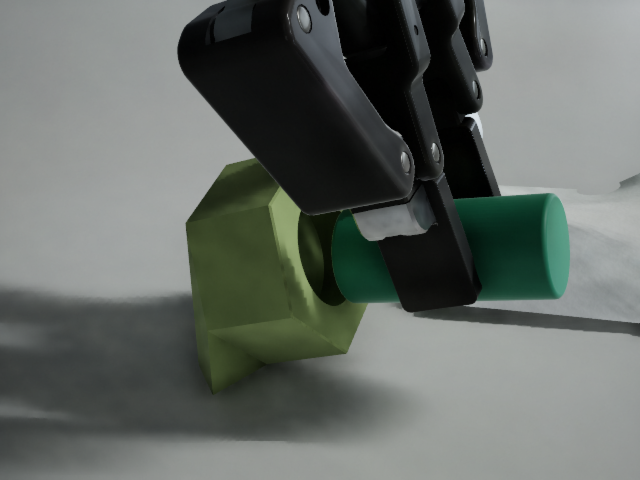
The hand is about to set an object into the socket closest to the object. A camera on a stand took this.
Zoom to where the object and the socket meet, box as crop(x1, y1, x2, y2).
crop(180, 0, 550, 370)
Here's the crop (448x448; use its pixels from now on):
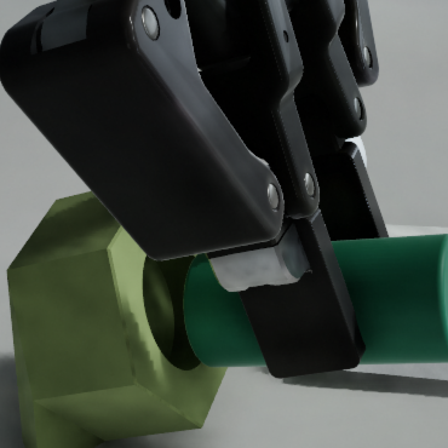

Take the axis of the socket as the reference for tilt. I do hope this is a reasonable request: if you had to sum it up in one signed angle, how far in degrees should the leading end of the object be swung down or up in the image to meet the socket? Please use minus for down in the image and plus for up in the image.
-7°

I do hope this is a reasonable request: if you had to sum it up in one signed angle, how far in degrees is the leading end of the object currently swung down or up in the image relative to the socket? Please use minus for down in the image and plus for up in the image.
+7°

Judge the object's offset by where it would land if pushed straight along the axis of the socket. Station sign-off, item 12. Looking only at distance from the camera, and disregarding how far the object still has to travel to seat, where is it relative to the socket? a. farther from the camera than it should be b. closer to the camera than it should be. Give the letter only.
a

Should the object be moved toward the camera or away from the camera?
toward the camera

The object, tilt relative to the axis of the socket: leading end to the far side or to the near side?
near side
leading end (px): (206, 308)
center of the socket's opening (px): (178, 302)
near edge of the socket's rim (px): (144, 308)
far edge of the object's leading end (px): (230, 303)
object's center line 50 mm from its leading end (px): (408, 299)
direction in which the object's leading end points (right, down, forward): [-0.90, 0.05, 0.44]
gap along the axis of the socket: 4.8 mm
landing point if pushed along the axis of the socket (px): (189, 311)
